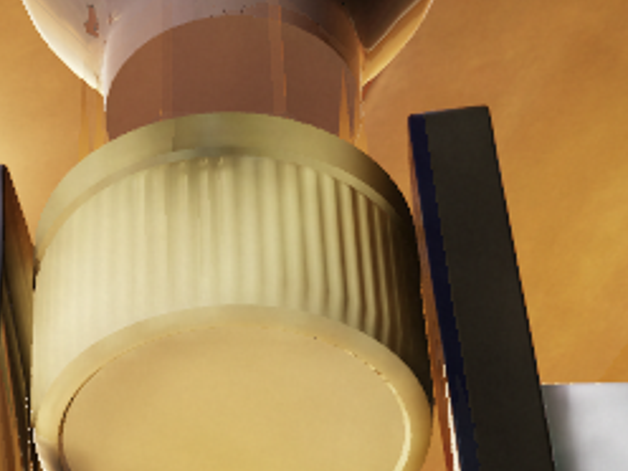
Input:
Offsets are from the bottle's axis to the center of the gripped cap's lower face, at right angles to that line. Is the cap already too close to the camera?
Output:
Yes

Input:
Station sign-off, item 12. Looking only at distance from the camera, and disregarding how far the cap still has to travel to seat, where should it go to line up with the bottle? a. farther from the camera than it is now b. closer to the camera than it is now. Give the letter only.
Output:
a

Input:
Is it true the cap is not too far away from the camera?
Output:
Yes
